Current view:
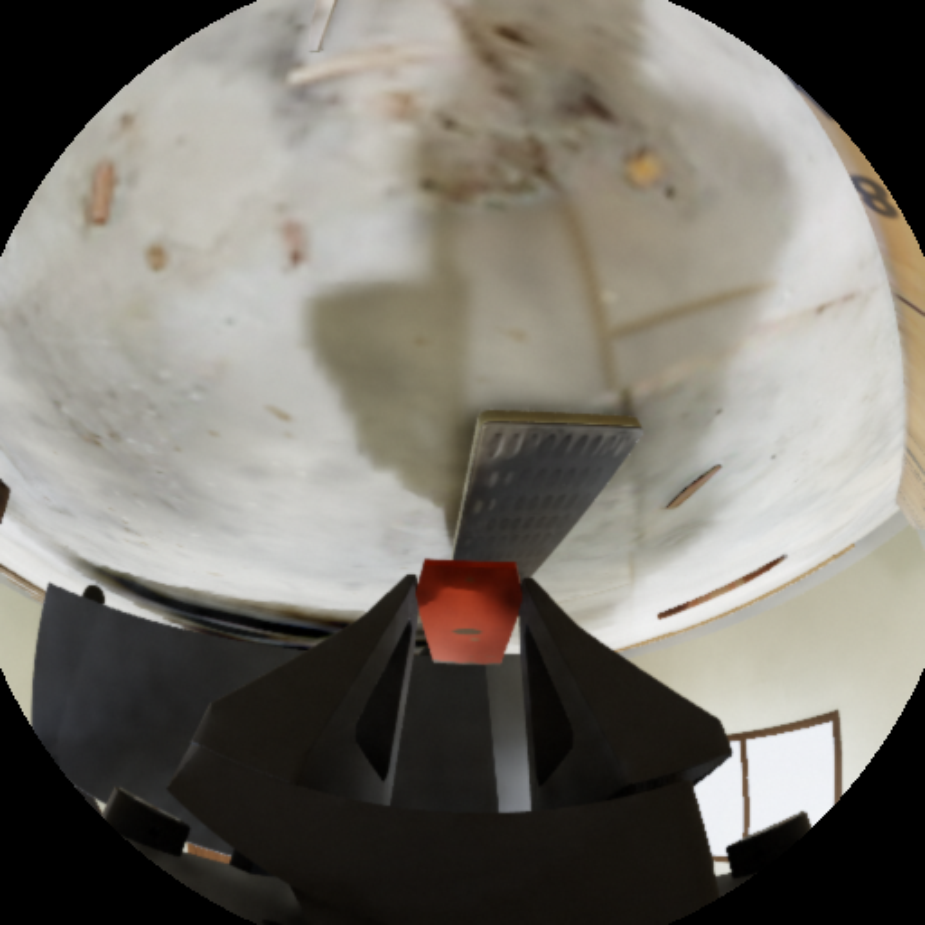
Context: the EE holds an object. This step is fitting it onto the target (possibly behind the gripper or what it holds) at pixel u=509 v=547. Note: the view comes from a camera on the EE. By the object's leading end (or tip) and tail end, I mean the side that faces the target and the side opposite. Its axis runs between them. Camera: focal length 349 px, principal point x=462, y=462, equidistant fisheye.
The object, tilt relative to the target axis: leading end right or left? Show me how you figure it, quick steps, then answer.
Leading end at x=468, y=628
10 mm back along its center line: x=467, y=652
If it were straight, that would be at x=470, y=653
The difference has a component of 2.7 px left
At about 2.64 px/mm, that's 2.7 / 2.64 = 1.0 mm
Its tail end leans asin(1.0 / 10) = 6° that way, so its leading end points right
So: Right

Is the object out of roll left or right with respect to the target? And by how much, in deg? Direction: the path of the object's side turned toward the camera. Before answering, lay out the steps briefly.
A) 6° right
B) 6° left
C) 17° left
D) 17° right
Across its leading end, its midline runs from x=424, y=626 to x=511, y=629
Matched to the target, that would run from x=424, y=624 to x=511, y=631
So it's rolled about 6° left
So: B

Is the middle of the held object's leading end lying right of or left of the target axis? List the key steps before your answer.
Leading end at x=468, y=628, target at x=509, y=547
Gap along the axis ≈ 37.2 mm
Pushed straight on, it lands at x=461, y=543
Its miss has a component of 47.0 px left
Scale that way ≈ 2.25 px/mm
Offset = 47.0 / 2.25 = 20.9 mm
So: Left

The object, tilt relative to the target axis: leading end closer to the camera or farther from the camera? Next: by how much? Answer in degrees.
13° farther

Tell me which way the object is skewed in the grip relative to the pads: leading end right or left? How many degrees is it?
Hard to tell from this view: probably between 27° left and 52° right. A closer look or another angle would help.

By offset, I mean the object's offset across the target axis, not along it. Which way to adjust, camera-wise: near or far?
Far.

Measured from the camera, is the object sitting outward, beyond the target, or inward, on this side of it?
Inward
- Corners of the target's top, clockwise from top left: x=479, y=421, x=648, y=428, x=518, y=591, x=444, y=596
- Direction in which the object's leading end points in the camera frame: [0.05, -0.67, 0.74]
